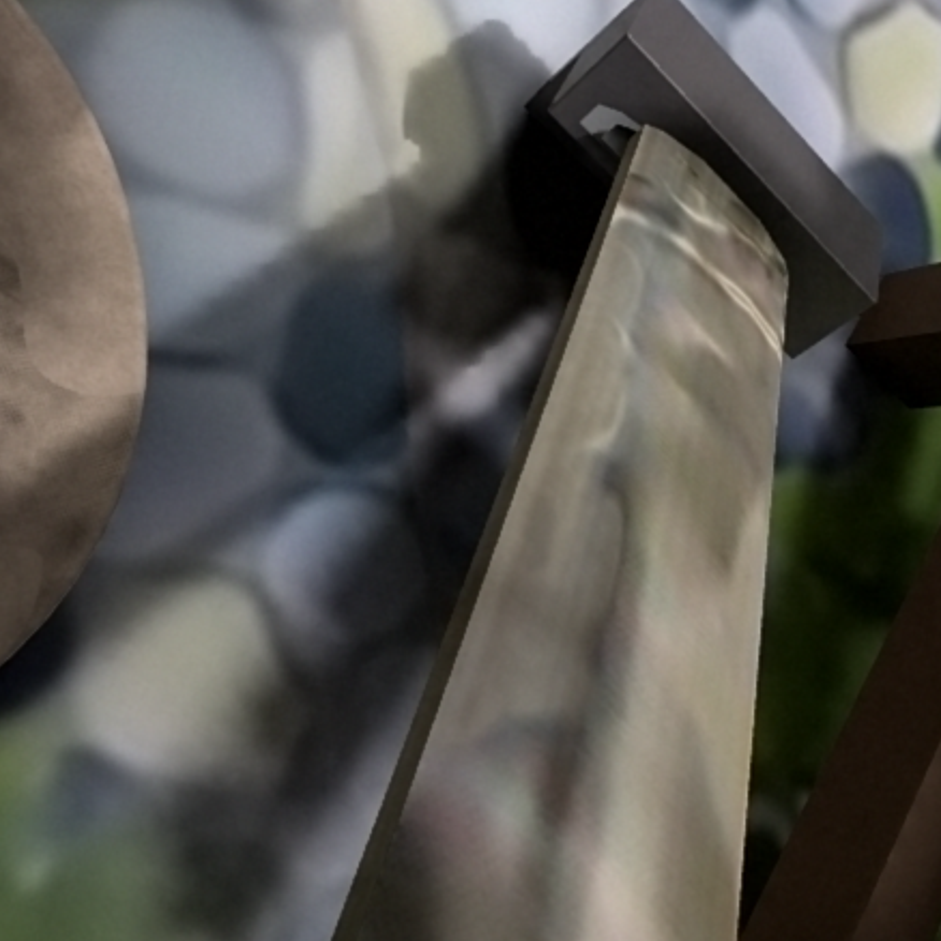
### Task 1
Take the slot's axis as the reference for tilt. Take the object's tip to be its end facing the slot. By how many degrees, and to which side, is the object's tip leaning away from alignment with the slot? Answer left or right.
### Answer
2 degrees, left

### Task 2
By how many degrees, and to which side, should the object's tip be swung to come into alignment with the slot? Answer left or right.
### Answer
2 degrees, right

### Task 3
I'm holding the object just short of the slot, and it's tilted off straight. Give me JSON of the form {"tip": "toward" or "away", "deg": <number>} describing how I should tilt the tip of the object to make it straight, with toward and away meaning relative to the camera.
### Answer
{"tip": "toward", "deg": 5}

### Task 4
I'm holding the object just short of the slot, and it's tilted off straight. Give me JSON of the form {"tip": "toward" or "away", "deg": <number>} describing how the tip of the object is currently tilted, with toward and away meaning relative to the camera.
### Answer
{"tip": "away", "deg": 5}

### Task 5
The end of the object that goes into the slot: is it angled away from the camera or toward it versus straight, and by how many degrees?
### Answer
Away from the camera, 5°

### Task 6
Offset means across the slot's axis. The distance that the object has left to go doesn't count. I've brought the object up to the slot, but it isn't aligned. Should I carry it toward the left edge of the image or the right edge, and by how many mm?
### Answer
The left edge, 6.2 mm

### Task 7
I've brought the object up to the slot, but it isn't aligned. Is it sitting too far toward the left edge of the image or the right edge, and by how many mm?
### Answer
The right edge, 6.2 mm

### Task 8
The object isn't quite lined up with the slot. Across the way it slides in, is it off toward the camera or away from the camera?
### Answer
toward

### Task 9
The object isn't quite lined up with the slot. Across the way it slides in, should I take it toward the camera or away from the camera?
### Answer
away
